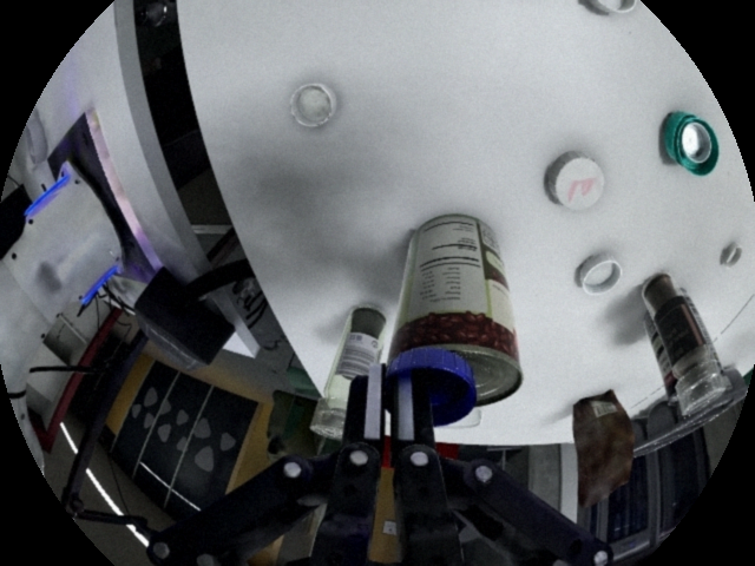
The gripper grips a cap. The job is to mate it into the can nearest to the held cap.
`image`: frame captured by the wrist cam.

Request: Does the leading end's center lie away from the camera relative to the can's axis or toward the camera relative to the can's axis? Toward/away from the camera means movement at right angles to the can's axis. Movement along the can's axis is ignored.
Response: Toward
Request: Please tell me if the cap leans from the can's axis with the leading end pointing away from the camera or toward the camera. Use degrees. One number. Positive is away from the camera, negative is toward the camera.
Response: 19.1
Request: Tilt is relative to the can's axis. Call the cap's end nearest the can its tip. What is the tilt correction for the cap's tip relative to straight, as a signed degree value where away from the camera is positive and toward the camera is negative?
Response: -19.1°
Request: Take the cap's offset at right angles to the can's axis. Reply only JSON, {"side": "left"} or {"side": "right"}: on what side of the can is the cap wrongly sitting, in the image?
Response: {"side": "left"}
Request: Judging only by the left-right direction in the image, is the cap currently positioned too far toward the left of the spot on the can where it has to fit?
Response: Yes
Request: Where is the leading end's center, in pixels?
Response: [429, 379]
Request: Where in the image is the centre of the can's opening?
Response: [452, 386]
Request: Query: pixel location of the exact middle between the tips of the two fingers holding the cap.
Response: [388, 381]
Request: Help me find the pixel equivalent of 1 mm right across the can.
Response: 1.9
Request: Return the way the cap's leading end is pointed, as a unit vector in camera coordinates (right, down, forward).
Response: [0.22, -0.43, 0.87]
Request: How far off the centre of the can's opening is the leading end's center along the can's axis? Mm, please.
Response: 8.3 mm
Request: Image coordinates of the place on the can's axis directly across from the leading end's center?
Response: [451, 400]
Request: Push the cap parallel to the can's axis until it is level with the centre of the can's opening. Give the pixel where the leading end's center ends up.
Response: [431, 363]
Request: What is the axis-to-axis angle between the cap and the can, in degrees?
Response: 19.1
